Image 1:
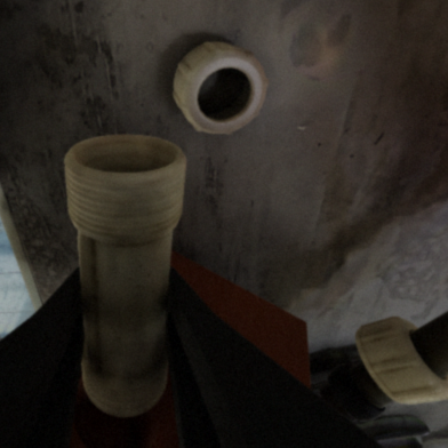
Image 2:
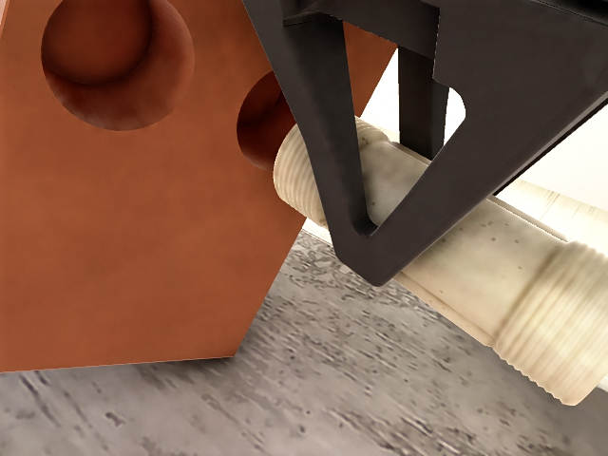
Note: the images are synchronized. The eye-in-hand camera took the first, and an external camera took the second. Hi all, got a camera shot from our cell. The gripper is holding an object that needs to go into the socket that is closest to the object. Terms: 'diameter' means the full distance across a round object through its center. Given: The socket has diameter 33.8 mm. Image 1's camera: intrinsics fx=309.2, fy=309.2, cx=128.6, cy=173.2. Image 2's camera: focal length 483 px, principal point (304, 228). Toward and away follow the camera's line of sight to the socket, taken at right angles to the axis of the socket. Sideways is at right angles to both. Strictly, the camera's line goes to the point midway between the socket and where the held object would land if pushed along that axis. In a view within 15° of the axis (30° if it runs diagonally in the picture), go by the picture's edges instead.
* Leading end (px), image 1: (125, 372)
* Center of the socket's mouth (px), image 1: (117, 404)
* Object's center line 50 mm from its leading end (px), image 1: (125, 266)
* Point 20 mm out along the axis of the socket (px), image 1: (131, 376)
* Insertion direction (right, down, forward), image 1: [-0.26, 0.84, 0.47]
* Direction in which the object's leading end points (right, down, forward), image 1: [-0.01, 0.91, 0.41]
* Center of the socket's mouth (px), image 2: (288, 120)
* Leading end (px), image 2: (310, 153)
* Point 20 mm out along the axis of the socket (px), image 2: (325, 149)
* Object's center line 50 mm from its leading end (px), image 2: (459, 248)
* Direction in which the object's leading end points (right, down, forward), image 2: [-0.70, -0.53, 0.48]
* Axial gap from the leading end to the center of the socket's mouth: 13 mm
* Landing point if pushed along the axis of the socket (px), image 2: (288, 135)
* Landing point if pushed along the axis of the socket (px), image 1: (116, 390)

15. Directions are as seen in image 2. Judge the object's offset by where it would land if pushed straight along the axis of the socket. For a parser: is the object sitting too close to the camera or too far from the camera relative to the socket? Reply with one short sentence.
It is too far from the camera.

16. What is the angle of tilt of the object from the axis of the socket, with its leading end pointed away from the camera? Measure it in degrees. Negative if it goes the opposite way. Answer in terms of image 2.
-14

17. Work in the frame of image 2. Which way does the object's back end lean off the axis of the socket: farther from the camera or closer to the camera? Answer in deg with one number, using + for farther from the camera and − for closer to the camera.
14
